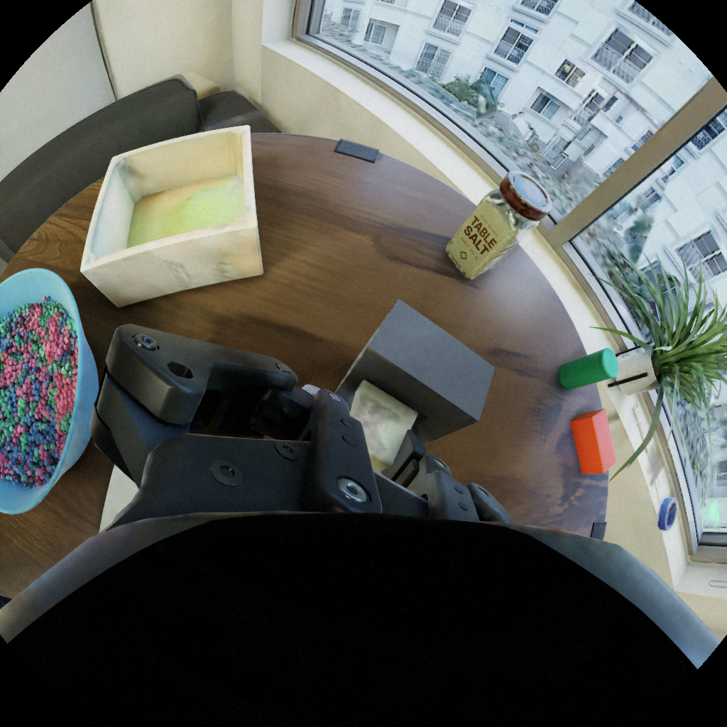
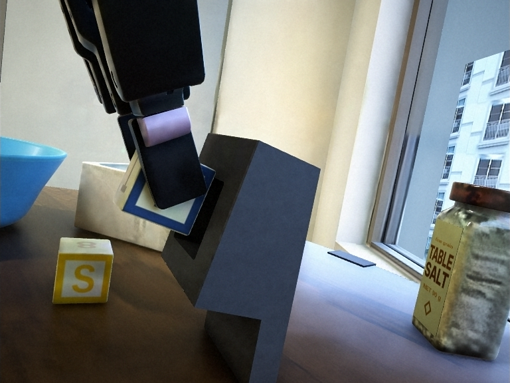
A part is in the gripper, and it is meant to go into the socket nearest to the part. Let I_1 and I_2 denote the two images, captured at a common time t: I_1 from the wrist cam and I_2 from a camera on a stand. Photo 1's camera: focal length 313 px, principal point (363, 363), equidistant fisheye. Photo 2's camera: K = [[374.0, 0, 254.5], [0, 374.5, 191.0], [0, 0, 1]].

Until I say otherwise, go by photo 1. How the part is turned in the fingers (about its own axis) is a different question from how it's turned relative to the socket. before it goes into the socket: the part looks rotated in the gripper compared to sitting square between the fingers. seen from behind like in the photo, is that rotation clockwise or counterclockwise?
counterclockwise
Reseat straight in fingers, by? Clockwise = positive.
+5°
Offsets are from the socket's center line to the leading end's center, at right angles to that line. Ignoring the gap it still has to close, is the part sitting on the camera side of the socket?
Yes
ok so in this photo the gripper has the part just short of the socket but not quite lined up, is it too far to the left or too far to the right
too far to the left
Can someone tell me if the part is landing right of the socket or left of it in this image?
It's landing left of it.
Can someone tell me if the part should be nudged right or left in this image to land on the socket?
It should be nudged right.
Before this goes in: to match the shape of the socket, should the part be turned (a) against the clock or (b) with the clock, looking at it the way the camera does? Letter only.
b
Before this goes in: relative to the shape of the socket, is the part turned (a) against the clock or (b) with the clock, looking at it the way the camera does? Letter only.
a
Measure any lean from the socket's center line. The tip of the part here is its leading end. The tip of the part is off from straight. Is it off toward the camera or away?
away
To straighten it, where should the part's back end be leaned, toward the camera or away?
It should be leaned away from the camera.
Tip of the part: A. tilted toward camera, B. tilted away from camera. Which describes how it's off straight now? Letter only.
B
